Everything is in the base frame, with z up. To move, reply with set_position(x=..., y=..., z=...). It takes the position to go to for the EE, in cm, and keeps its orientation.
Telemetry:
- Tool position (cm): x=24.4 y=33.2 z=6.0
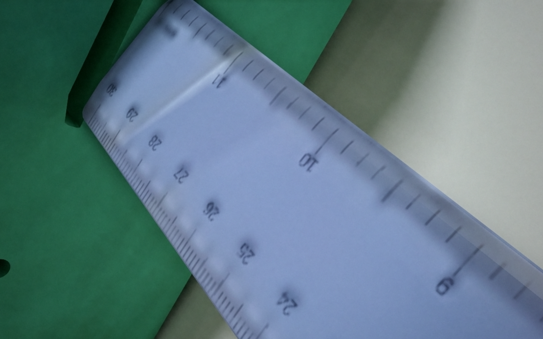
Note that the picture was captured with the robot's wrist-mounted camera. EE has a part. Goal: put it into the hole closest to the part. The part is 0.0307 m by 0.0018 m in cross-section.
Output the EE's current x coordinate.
24.4
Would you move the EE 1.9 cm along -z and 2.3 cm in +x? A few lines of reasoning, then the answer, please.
Now at x=24.4 y=33.2 z=6.0
Move by x=2.3 y=0.0 z=-1.9
x: 24.4 + 2.3 = 26.7
y: 33.2 + 0.0 = 33.2
z: 6.0 - 1.9 = 4.1
So: set_position(x=26.7, y=33.2, z=4.1)
